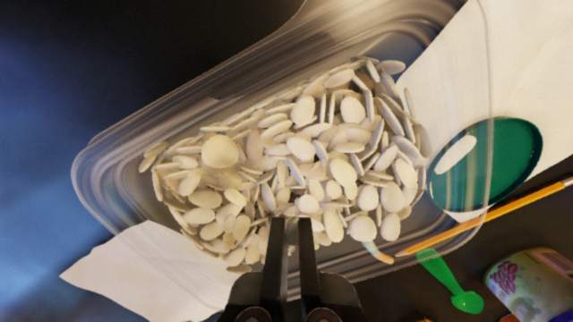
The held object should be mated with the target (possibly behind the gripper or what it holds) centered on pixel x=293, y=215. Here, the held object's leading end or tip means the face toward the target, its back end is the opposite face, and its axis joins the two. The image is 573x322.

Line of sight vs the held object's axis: 52°
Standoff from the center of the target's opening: 2 mm

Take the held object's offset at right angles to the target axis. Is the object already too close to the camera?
No
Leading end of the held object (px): (295, 230)
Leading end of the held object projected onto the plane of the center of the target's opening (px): (295, 228)
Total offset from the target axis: 9 mm
